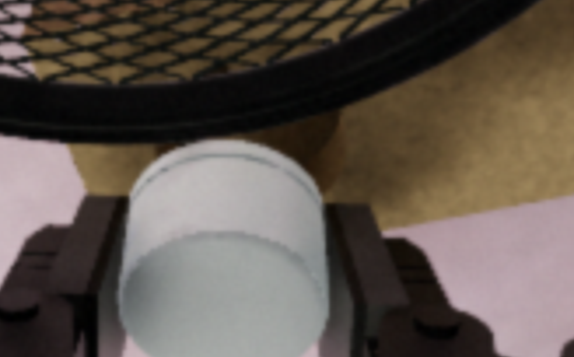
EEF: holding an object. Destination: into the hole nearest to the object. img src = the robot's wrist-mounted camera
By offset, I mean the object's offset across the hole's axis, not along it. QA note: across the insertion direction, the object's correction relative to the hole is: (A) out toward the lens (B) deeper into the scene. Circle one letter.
A
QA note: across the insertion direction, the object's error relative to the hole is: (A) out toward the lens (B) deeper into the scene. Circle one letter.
B
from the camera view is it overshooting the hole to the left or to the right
to the left
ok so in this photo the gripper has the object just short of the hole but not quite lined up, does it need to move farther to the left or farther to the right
farther to the right
